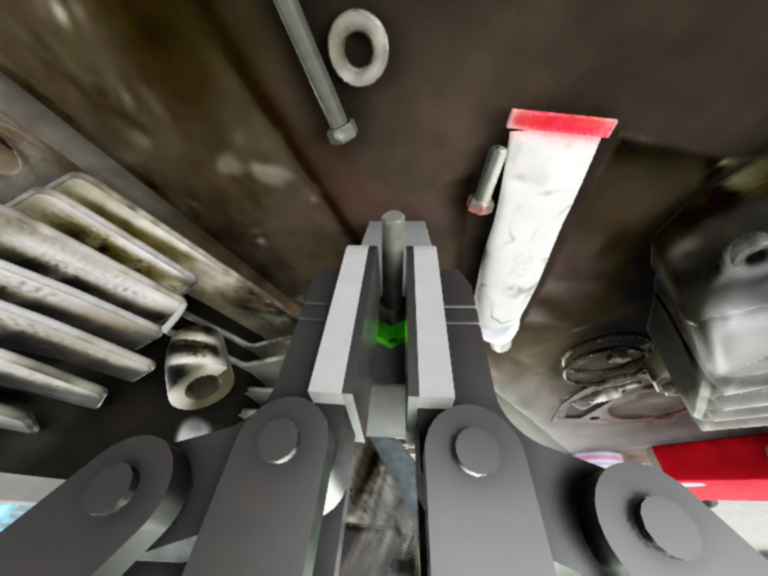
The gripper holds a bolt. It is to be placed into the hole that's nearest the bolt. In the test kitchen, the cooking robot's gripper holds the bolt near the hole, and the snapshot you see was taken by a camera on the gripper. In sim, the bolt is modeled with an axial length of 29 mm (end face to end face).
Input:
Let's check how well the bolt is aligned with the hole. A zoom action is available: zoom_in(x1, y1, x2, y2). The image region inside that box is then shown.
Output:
zoom_in(280, 240, 490, 450)
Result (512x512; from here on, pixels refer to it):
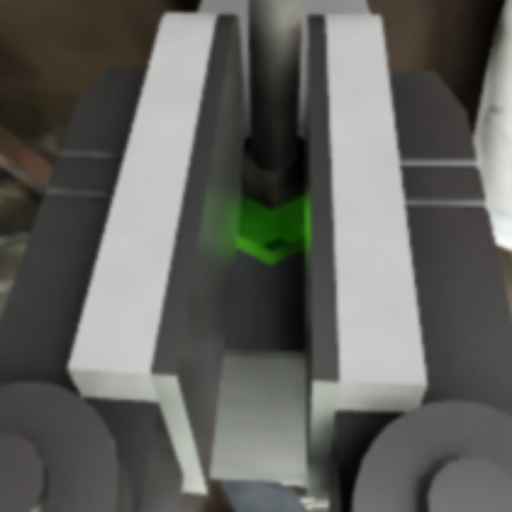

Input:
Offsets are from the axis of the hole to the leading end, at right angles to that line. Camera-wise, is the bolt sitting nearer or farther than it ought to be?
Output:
farther

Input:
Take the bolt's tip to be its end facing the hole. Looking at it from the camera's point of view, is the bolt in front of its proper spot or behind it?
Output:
behind

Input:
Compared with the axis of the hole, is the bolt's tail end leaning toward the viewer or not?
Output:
No

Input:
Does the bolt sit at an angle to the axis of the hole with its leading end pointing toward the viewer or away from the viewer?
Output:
Toward
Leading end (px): (273, 181)
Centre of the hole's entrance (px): (273, 200)
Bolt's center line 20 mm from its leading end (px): (272, 36)
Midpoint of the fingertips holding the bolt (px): (270, 131)
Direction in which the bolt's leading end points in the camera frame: [0.03, 0.74, 0.67]
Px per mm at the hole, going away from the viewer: 7.3
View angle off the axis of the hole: 36°

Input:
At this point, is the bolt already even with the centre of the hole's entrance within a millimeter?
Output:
Yes
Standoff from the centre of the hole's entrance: 0.9 mm
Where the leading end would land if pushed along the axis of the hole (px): (273, 186)
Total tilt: 5°
